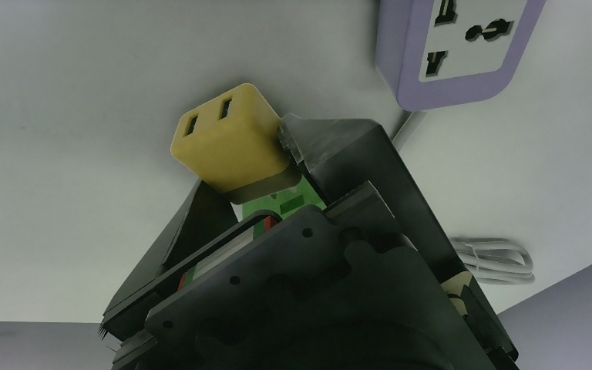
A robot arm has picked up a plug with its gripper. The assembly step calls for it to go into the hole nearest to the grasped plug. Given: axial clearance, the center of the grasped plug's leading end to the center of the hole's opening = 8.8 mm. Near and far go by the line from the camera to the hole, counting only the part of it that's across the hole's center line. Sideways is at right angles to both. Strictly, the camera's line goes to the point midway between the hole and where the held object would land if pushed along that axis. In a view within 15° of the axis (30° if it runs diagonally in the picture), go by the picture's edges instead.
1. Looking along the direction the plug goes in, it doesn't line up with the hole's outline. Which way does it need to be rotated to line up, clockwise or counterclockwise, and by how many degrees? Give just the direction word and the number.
counterclockwise 10
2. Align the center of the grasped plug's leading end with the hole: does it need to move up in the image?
no
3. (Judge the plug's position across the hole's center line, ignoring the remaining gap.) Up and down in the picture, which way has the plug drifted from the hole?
Up
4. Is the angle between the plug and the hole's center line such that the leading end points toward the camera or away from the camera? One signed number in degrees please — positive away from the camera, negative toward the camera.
1
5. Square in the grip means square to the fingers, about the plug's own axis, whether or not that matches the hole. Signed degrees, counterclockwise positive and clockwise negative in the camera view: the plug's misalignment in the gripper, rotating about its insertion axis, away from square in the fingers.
-21°
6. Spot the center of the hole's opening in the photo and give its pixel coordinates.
[291, 204]
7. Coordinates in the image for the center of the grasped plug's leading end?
[285, 193]
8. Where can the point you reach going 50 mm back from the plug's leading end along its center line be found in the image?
[225, 134]
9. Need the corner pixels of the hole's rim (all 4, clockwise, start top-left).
[279, 205], [302, 194], [304, 204], [280, 215]
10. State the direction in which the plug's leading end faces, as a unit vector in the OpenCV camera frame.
[0.49, 0.53, 0.69]
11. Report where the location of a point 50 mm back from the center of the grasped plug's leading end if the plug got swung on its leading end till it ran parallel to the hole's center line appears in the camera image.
[225, 133]
